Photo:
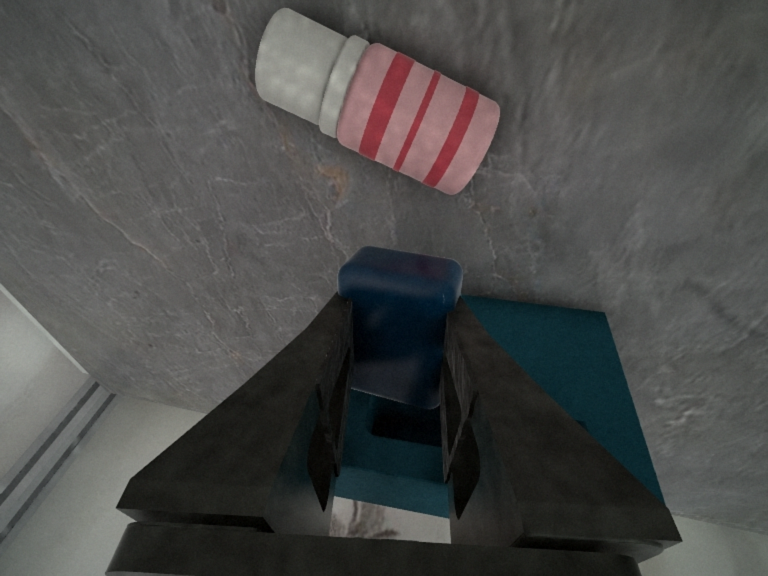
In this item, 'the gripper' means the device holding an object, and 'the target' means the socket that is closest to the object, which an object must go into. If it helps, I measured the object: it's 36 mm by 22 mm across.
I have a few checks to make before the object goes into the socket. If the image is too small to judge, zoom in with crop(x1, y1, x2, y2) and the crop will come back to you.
crop(270, 190, 530, 450)
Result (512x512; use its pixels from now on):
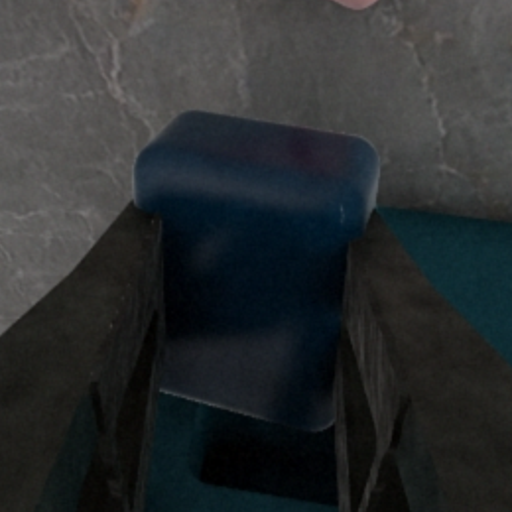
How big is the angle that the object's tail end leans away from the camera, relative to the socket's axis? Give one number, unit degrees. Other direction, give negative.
+14
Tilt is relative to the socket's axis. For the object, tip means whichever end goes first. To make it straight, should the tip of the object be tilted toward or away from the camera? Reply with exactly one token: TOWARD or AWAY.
AWAY
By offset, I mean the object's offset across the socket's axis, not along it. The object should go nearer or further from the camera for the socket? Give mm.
Nearer, 2.2 mm.
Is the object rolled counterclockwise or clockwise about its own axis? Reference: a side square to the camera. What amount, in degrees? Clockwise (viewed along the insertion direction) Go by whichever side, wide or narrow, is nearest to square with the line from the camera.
clockwise, 16°
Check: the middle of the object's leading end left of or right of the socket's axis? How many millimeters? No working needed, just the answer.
left, 7.9 mm
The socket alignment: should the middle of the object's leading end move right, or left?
right
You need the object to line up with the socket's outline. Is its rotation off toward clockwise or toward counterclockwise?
It's off toward clockwise.
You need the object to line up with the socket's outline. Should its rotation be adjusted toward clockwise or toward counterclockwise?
It should be adjusted toward counterclockwise.
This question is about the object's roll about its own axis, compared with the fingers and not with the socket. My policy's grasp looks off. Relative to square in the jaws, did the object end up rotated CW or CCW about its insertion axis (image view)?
CW
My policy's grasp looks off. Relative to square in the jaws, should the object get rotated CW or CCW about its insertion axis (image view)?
CCW
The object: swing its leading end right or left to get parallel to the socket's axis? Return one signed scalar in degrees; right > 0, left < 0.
-1
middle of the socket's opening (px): (285, 439)
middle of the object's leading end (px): (248, 379)
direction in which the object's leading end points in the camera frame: [-0.01, 0.86, 0.51]
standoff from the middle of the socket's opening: 17.3 mm
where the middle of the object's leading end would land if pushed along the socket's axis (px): (246, 425)
